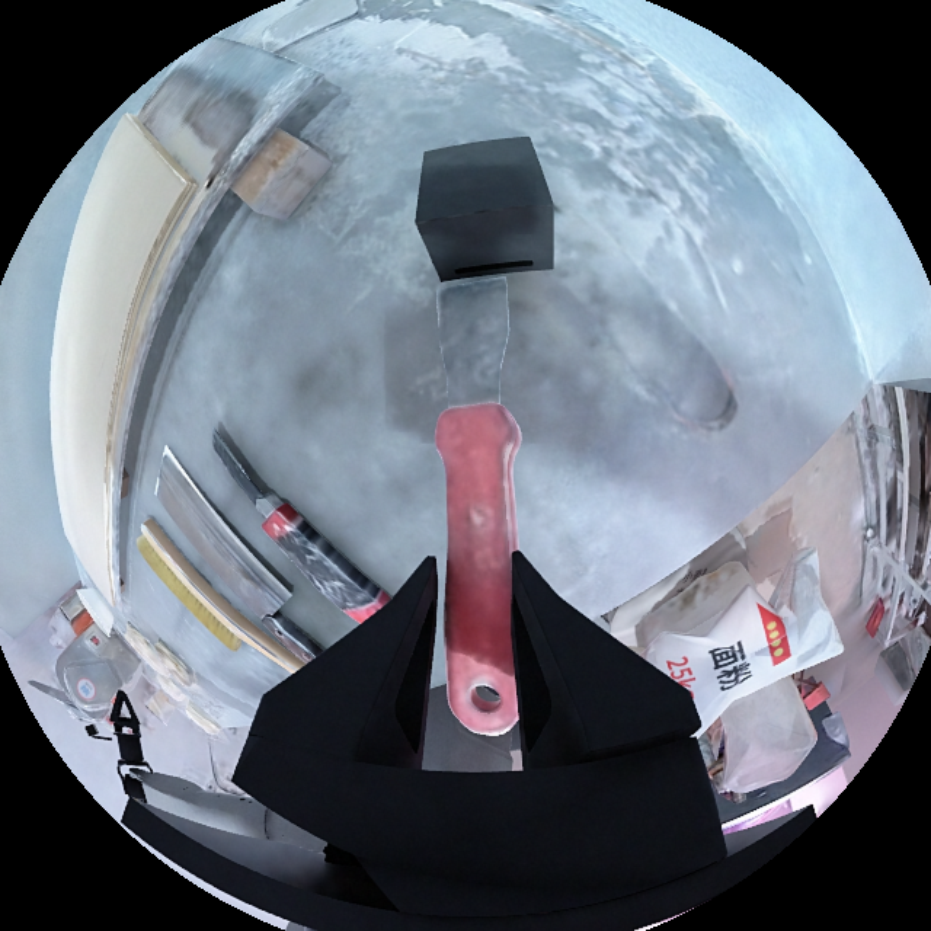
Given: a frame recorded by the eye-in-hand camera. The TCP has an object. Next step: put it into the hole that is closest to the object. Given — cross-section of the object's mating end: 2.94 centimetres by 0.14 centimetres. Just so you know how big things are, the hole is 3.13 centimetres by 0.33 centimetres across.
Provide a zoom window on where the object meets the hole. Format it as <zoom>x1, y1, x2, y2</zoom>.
<zoom>300, 200, 680, 580</zoom>
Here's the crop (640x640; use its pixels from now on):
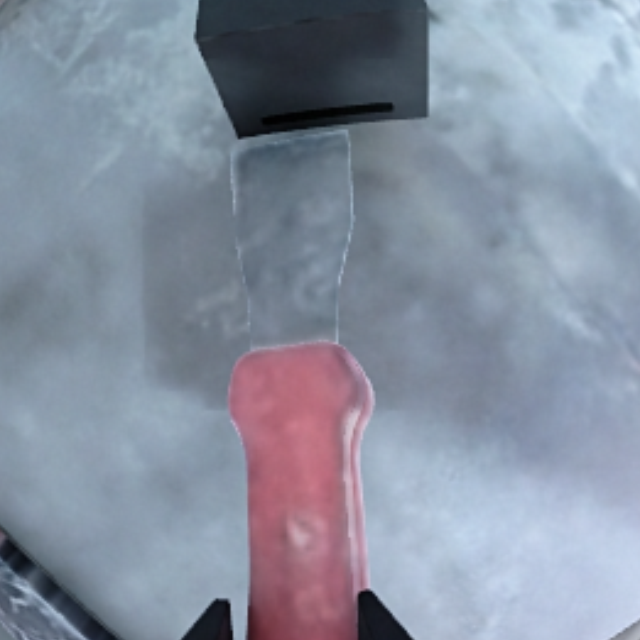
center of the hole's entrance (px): [326, 113]
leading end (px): [287, 139]
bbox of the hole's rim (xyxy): [262, 103, 393, 124]
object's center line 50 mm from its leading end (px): [297, 329]
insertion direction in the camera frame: [-0.02, -0.98, 0.19]
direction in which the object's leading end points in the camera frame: [-0.03, -0.99, 0.15]
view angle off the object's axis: 51.2 degrees
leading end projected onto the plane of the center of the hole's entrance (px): [287, 130]
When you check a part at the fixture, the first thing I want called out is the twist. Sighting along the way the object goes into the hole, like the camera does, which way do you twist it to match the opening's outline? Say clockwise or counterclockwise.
clockwise
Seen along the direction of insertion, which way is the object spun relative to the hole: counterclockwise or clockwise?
It's spun counterclockwise.
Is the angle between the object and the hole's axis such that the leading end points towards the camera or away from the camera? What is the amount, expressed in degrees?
towards, 2.5 degrees
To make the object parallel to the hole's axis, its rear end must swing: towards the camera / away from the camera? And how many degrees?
towards, 2.5 degrees
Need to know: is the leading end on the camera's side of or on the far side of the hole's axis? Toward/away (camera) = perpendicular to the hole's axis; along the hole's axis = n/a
far side
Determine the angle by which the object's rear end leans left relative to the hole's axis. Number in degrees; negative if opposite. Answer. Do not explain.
-0.6
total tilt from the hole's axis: 2.6 degrees
